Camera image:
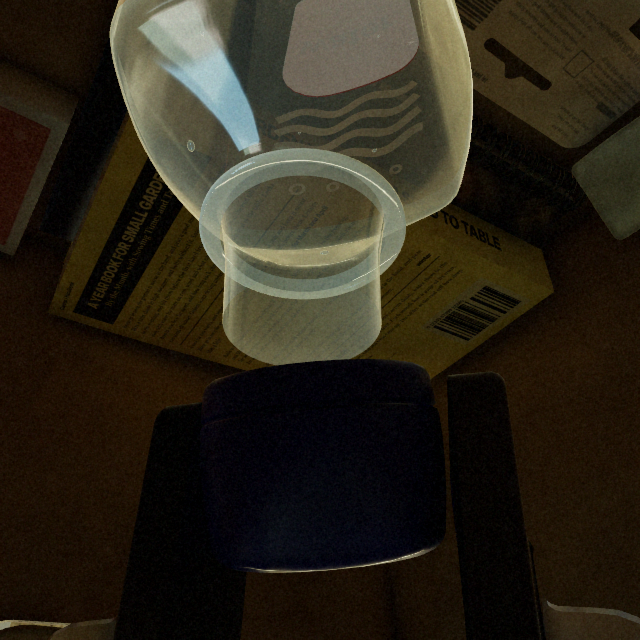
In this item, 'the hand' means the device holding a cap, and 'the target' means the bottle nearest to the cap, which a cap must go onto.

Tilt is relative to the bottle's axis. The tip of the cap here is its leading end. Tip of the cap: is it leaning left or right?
Left.
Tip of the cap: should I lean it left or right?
Right.
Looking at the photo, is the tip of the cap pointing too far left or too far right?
It's pointing too far left.
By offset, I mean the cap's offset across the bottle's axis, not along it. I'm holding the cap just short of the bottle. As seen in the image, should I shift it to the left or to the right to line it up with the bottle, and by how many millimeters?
To the left, 2 mm
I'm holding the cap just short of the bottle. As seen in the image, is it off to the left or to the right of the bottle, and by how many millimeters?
To the right, 2 mm
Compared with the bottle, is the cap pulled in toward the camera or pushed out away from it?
Pulled in
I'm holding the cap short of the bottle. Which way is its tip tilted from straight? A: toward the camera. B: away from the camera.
A
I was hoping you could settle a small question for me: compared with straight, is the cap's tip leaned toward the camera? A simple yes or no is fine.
Yes
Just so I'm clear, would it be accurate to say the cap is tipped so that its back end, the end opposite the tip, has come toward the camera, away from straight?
No
